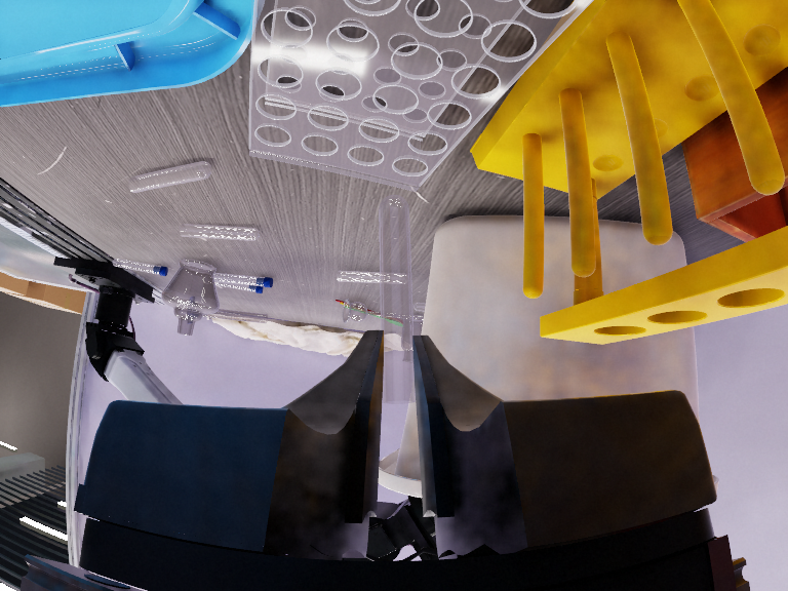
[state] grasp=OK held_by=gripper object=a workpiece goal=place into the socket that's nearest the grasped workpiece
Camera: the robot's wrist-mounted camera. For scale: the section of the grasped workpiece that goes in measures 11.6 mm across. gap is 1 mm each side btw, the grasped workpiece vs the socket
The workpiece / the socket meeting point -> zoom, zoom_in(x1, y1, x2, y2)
zoom_in(300, 90, 500, 290)
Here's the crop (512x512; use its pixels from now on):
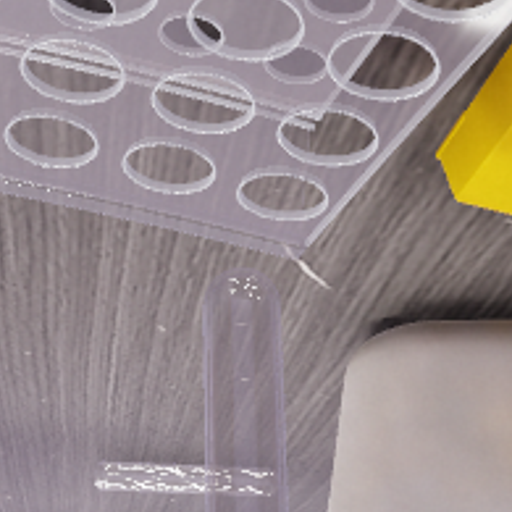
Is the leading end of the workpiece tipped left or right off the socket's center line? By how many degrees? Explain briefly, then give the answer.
Leading end at x=241, y=270
30 mm back along its center line: x=245, y=461
If it were straight, that would be at x=219, y=457
The difference has a component of 26.7 px right
At about 6.95 px/mm, that's 26.7 / 6.95 = 3.8 mm
Its back end leans asin(3.8 / 30) = 7° that way, so its leading end points left
Final answer: 7° left
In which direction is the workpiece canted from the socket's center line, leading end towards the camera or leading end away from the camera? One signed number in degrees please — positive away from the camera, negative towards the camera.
-4
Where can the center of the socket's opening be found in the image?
x=282, y=198
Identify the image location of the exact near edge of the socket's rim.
x=285, y=176
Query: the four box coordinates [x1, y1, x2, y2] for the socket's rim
[239, 175, 325, 220]
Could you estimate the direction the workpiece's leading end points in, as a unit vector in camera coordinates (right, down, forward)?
[-0.02, -0.99, 0.15]
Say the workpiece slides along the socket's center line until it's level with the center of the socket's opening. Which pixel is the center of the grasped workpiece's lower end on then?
x=250, y=193
